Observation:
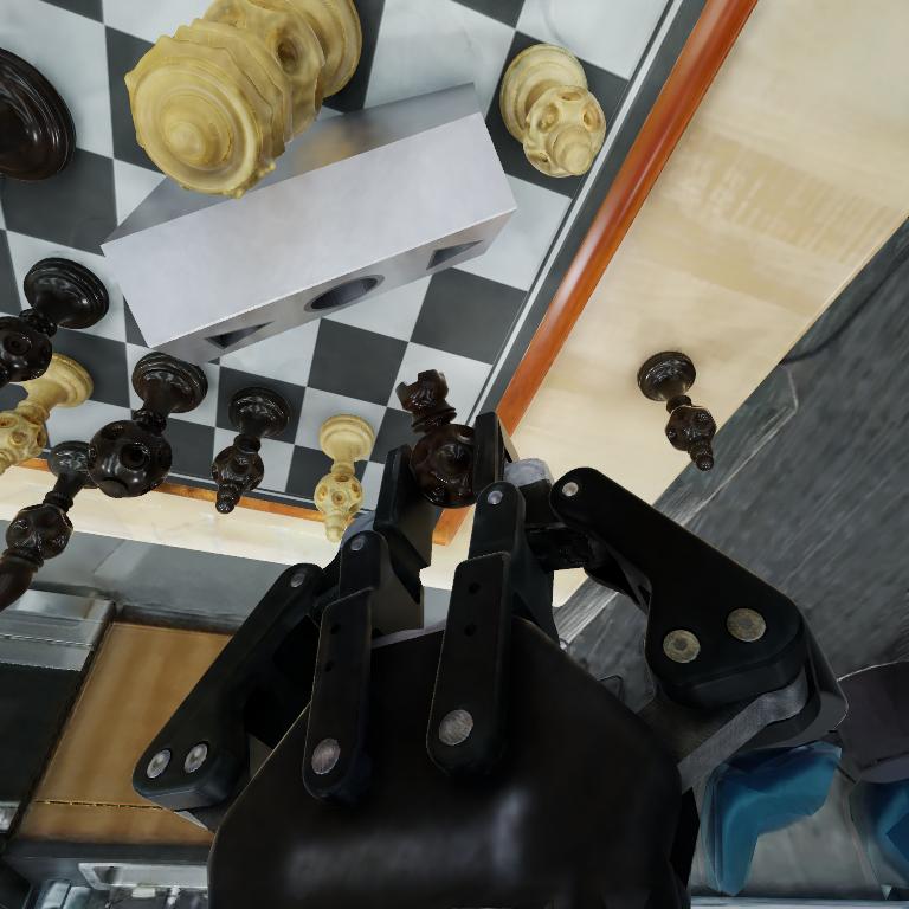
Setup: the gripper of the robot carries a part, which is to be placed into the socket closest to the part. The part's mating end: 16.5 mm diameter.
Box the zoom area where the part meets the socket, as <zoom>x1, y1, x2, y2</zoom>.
<zoom>180, 190, 570, 580</zoom>
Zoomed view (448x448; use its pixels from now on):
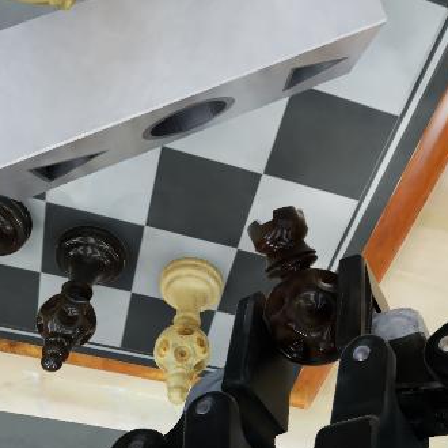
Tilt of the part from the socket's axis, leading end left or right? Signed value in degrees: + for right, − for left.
+1
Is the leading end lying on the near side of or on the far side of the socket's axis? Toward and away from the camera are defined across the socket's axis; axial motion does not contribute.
Far side
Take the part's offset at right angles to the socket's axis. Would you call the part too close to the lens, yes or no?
No
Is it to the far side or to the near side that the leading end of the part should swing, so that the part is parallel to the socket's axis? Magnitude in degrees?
Near side, 15°
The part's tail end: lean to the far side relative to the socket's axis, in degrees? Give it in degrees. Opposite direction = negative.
-15
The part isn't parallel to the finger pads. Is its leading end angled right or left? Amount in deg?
Left, 4°
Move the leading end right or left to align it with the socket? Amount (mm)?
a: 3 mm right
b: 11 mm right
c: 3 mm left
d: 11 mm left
d
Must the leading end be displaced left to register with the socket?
Yes
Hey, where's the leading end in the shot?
(273, 218)
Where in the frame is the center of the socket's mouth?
(188, 119)
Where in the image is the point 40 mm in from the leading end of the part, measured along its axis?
(327, 350)
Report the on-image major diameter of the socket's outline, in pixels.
82 px
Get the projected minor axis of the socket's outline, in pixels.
19 px
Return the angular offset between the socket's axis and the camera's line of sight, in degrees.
77°
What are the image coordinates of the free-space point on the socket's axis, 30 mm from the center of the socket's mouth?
(233, 222)
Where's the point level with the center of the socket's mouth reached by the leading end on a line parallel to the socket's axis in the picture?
(226, 105)
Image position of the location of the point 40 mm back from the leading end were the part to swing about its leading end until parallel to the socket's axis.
(328, 348)
